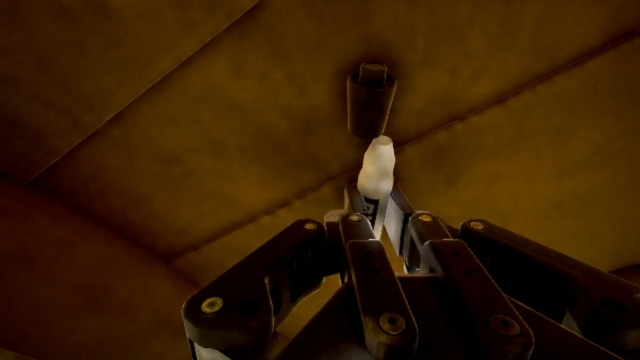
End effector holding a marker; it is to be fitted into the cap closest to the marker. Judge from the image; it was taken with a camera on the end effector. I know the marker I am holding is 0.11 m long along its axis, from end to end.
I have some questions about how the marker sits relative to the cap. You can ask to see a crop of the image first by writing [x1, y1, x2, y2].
[320, 100, 460, 240]
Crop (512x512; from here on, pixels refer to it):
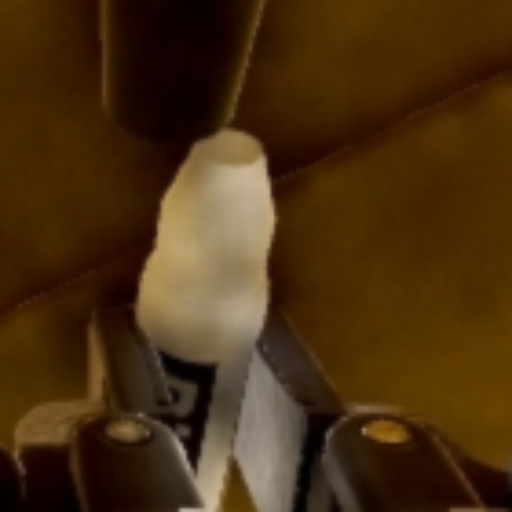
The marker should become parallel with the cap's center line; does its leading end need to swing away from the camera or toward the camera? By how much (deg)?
0°
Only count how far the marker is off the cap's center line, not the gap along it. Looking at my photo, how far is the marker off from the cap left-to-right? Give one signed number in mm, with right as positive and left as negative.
+8.0 mm
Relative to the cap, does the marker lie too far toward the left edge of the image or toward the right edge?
It lies too far toward the right edge.
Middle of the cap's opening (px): [167, 107]
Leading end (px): [229, 147]
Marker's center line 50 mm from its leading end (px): [179, 423]
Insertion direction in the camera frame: [0.01, -0.76, -0.65]
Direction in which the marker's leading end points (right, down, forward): [0.02, -0.75, -0.66]
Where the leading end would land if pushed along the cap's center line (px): [236, 109]
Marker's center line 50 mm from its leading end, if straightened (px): [181, 426]
